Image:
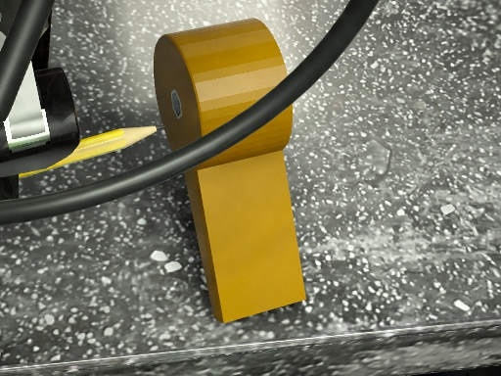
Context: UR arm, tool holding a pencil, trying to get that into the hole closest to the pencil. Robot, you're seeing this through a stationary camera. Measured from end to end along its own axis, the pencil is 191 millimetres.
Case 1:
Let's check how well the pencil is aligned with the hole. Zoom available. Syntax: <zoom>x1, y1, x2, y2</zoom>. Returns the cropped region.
<zoom>70, 50, 230, 210</zoom>
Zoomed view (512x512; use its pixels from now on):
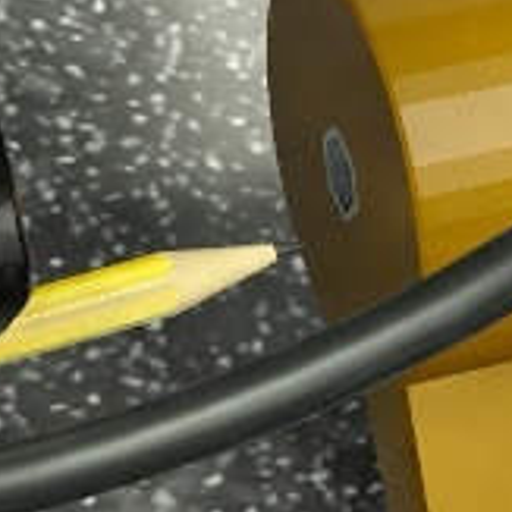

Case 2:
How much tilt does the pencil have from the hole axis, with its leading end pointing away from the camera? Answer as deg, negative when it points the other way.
-5.1

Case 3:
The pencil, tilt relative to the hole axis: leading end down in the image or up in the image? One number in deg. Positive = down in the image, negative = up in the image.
-3.5

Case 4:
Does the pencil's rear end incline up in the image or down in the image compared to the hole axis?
down

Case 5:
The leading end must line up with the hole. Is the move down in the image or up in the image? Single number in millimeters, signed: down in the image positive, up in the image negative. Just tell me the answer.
-7

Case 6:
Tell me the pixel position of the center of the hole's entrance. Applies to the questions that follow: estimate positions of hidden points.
(340, 174)

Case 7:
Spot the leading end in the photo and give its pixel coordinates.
(303, 244)

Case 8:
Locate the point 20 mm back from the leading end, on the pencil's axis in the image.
(131, 293)

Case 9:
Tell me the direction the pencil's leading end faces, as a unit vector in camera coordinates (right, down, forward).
[0.93, -0.29, 0.24]

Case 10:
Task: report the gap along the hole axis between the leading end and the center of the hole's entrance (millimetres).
6

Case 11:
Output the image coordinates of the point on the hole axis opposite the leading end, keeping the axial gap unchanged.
(290, 184)

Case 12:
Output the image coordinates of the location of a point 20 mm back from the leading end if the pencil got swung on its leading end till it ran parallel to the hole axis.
(131, 282)

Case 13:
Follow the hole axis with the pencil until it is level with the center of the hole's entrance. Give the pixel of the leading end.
(353, 233)
